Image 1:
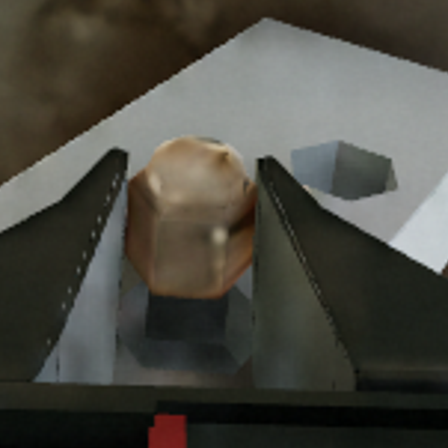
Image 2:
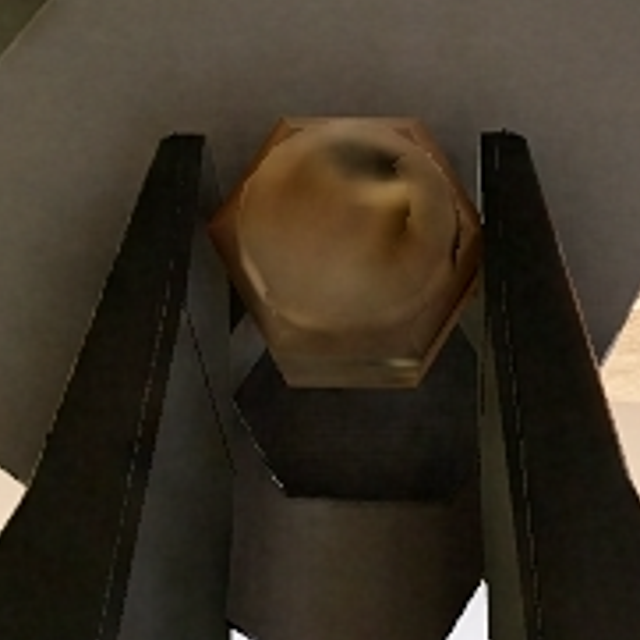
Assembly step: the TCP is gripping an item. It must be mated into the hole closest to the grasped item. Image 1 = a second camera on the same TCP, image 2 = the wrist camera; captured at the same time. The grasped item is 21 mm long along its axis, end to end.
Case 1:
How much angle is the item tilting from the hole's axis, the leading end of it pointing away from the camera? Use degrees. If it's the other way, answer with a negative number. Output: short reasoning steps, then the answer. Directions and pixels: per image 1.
If it were straight, the item would be seen about 55° from end-on
It's seen about 50° from end-on
Its back end leans 55 - 50 = 5° towards the camera, so its leading end points away from the camera
Answer: 5

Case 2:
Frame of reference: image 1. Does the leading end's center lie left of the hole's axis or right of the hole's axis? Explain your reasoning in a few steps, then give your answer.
Leading end at (187, 263), hole at (189, 321)
Gap along the axis ≈ 6.5 mm
Pushed straight in, it lands at (184, 299)
Its miss has a component of 6.6 px left
Scale that way ≈ 6.66 px/mm
Offset = 6.6 / 6.66 = 1.0 mm
Answer: Left

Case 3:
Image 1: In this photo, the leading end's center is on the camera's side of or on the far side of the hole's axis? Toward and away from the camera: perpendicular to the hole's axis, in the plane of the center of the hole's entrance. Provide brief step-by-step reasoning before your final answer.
Image 1: leading end at (187, 263), hole at (189, 321)
Image 2: leading end at (355, 285), hole at (366, 369)
Let g be the gap along the axis, d the offset away from image 1's camera, and s the offset to the right in image 1
s ≈ -1.0 mm
In image 1 it looks 8.3 mm out along the axis: 0.79 g + 0.61 d = 8.3
In image 2 it looks 6.7 mm out along the axis: 0.25 g + 0.96 d - 0.15 s = 6.7
Solving: g = 6.6 mm, d = 5.1 mm
Answer: Far side

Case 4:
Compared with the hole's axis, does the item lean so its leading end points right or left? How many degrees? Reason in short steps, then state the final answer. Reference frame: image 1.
Leading end at (187, 263)
20 mm back along its center line: (198, 153)
If it were straight, that would be at (198, 146)
The difference has a component of 1.0 px right
At about 7.05 px/mm, that's 1.0 / 7.05 = 0.1 mm
Its back end leans asin(0.1 / 20) = 0° that way
Answer: 0°

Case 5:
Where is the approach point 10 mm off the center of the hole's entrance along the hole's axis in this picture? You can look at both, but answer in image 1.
(194, 265)

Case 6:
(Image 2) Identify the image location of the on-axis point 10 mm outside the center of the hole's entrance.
(363, 336)

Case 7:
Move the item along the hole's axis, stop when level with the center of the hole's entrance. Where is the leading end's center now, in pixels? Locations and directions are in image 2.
(357, 309)
